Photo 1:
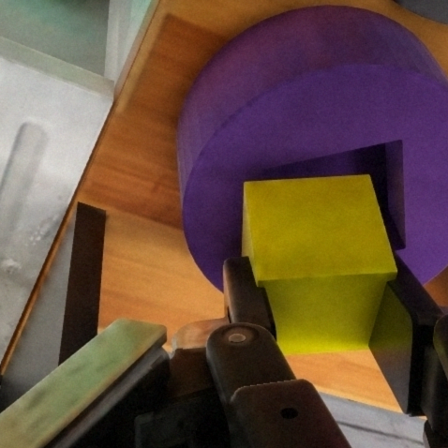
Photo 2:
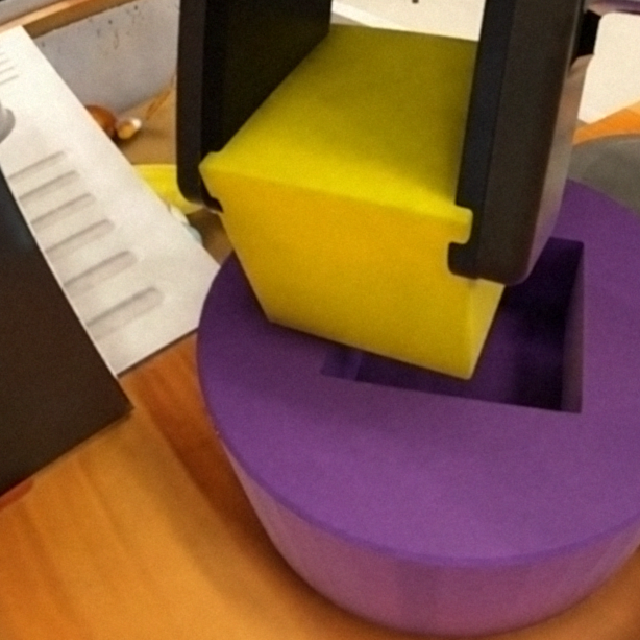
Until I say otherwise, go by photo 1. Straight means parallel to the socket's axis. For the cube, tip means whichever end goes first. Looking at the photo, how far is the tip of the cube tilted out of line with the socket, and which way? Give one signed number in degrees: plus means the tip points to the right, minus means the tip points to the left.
4°

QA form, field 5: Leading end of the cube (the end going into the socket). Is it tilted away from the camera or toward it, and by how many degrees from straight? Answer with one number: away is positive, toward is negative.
-10°

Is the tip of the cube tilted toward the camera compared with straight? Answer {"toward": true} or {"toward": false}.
{"toward": true}

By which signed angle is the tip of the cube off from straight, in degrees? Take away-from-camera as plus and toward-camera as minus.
-10°

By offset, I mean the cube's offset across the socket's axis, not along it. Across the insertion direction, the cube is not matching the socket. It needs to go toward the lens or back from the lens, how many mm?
Back from the lens, 3.2 mm.

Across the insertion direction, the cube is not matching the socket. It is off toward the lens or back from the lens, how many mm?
Toward the lens, 3.2 mm.

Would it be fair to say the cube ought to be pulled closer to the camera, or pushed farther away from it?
pushed

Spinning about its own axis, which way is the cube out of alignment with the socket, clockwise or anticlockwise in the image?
It's out clockwise.

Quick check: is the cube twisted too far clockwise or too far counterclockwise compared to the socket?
clockwise

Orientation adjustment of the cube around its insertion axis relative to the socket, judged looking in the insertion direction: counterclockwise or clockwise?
counterclockwise

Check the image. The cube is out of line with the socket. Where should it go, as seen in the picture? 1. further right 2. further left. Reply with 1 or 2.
1

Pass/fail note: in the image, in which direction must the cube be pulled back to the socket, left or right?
Right
